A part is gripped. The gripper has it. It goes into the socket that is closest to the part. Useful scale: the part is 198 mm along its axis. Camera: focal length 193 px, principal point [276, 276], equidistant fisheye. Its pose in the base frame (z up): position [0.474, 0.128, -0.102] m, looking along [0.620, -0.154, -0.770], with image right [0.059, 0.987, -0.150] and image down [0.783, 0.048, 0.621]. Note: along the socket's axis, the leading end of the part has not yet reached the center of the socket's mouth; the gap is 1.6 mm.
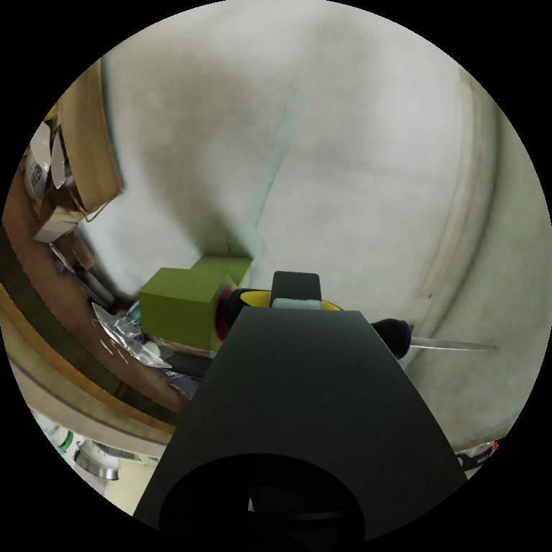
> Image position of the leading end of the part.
[228, 308]
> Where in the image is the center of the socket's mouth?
[226, 315]
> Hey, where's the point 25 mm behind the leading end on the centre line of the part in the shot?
[273, 319]
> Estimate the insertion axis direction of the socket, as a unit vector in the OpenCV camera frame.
[-0.99, -0.07, 0.14]
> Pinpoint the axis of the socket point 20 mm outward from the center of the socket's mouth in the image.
[262, 320]
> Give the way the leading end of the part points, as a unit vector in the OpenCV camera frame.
[-0.97, -0.19, 0.15]
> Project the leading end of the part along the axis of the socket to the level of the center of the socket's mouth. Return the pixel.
[225, 307]
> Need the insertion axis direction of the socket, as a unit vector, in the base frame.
[-0.03, -1.00, 0.00]
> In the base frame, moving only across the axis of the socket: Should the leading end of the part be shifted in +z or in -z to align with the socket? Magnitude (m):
+z, 0.001 m
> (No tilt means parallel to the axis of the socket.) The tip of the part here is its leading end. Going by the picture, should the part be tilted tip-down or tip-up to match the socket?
tip-down
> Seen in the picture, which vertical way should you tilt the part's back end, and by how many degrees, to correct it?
Up, 6.8°
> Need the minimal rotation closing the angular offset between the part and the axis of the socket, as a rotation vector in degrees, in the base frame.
[-5, 0, 5]
